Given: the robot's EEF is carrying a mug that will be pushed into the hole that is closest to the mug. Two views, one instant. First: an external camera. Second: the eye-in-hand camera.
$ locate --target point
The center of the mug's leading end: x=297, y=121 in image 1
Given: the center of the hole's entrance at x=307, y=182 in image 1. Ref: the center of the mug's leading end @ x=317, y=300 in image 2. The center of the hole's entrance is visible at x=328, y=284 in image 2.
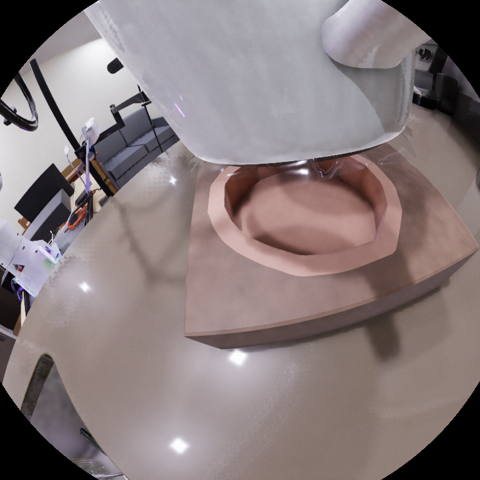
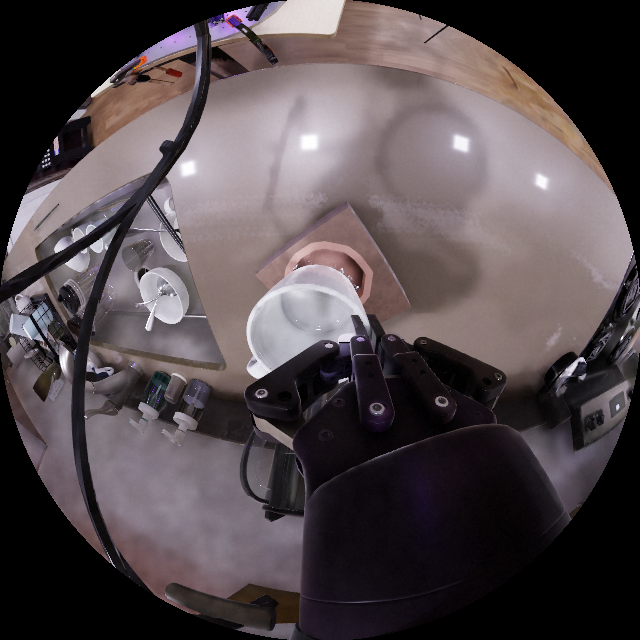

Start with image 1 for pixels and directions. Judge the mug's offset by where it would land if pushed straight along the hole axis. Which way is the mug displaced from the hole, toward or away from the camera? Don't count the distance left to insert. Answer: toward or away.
toward
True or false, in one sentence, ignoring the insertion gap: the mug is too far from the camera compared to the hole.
False, it is not too far from the camera.
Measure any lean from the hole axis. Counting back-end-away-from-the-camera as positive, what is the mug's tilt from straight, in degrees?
2 degrees
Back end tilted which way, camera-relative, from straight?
Away from the camera.
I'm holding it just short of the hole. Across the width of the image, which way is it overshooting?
To the left.
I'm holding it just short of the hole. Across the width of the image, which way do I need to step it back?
To the right.
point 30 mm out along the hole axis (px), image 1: x=306, y=122
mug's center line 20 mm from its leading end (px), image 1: x=283, y=67
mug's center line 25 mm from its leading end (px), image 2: x=315, y=313
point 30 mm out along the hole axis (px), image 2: x=326, y=299
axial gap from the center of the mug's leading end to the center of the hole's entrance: 32.9 mm
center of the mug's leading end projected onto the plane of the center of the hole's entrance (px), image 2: x=320, y=283
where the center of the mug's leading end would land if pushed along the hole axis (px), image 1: x=300, y=192
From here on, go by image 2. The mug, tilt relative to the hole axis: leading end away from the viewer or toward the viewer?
away
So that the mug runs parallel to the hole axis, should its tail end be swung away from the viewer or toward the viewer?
away
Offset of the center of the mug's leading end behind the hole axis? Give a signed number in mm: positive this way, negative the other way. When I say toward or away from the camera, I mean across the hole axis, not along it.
-0.1
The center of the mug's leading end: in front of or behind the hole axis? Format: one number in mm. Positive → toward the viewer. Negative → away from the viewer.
0.1
